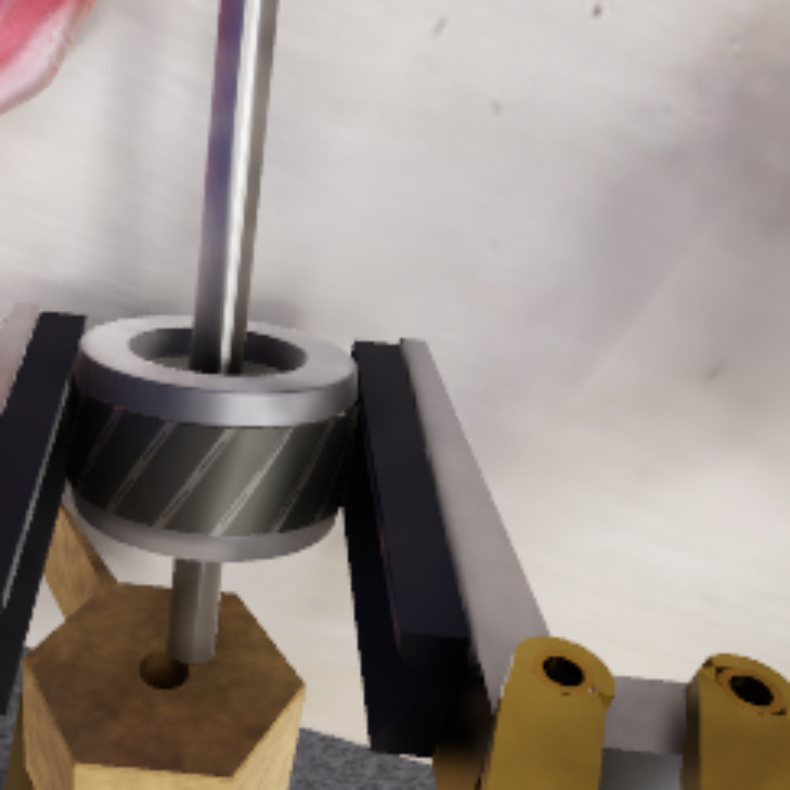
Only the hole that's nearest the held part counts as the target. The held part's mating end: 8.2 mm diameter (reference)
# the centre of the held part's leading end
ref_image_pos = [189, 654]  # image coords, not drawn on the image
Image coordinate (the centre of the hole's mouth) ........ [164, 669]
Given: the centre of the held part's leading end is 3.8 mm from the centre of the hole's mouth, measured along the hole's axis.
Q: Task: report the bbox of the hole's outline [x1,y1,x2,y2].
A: [138, 651, 189, 689]
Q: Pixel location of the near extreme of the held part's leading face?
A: [189, 667]
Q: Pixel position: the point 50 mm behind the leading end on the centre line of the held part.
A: [215, 376]
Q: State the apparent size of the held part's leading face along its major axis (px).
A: 48 px
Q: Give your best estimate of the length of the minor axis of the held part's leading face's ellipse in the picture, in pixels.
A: 26 px
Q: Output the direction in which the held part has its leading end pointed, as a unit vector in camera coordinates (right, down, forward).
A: [-0.07, 0.94, 0.34]
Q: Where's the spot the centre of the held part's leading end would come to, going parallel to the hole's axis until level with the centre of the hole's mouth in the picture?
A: [188, 669]
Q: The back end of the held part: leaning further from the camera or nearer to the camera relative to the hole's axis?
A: Further
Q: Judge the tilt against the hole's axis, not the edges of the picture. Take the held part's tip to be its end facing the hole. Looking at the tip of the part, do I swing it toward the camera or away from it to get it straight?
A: Away
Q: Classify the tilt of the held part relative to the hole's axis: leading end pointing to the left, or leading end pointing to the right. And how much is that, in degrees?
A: 0°
